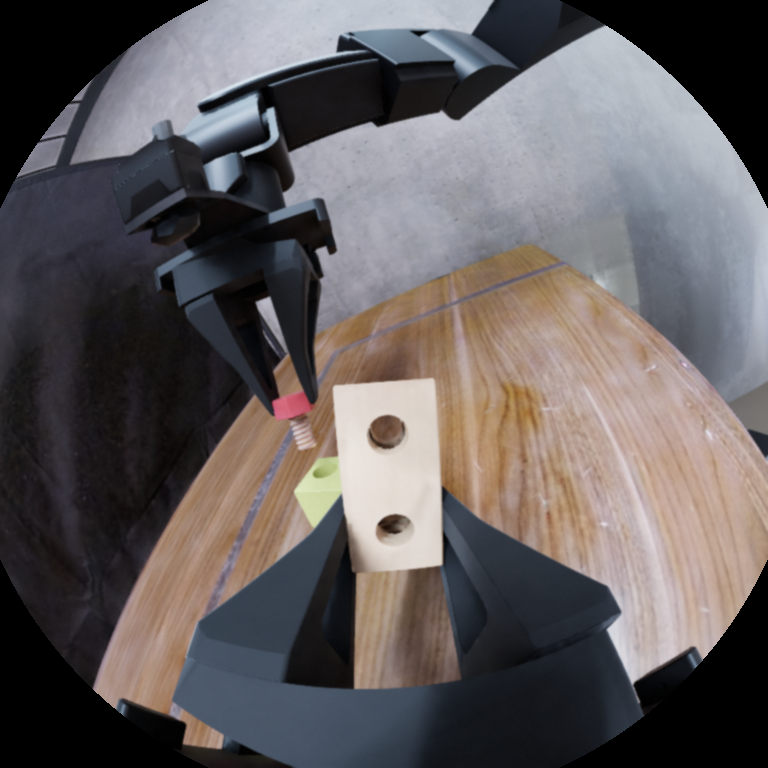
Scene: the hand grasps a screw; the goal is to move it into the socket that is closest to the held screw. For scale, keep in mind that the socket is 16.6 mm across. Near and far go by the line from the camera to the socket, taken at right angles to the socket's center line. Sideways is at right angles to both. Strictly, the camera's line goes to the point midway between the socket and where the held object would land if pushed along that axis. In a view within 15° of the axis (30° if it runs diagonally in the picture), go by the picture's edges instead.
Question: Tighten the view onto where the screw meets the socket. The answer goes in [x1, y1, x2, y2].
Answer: [220, 370, 370, 520]
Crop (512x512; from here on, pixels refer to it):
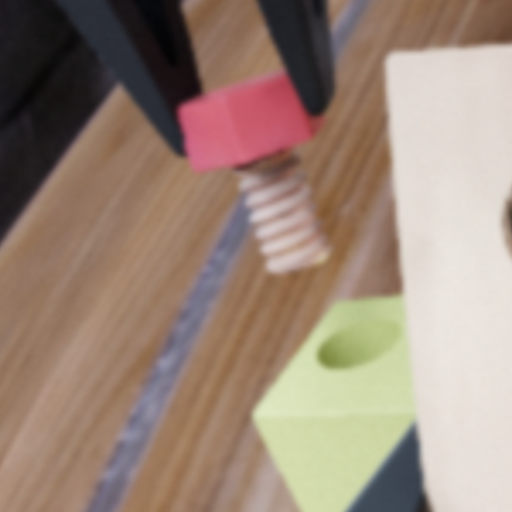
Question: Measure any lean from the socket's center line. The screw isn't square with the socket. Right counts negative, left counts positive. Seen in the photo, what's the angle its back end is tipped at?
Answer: -2.4°
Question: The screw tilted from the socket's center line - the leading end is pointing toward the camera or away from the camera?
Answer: Toward
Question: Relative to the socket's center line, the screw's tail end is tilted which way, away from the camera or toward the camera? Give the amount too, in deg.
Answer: 8.0° away
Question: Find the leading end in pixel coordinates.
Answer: x=301, y=263
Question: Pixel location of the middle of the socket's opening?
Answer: x=358, y=343
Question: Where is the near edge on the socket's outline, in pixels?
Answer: x=367, y=362
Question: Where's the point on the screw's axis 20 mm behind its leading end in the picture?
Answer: x=264, y=158
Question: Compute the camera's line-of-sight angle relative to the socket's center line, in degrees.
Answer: 62.6
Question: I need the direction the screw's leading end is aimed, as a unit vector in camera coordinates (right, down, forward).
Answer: [0.28, 0.95, 0.12]
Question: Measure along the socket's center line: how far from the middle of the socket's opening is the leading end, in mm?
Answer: 19 mm
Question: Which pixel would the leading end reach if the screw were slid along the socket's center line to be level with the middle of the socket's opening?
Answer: x=338, y=349
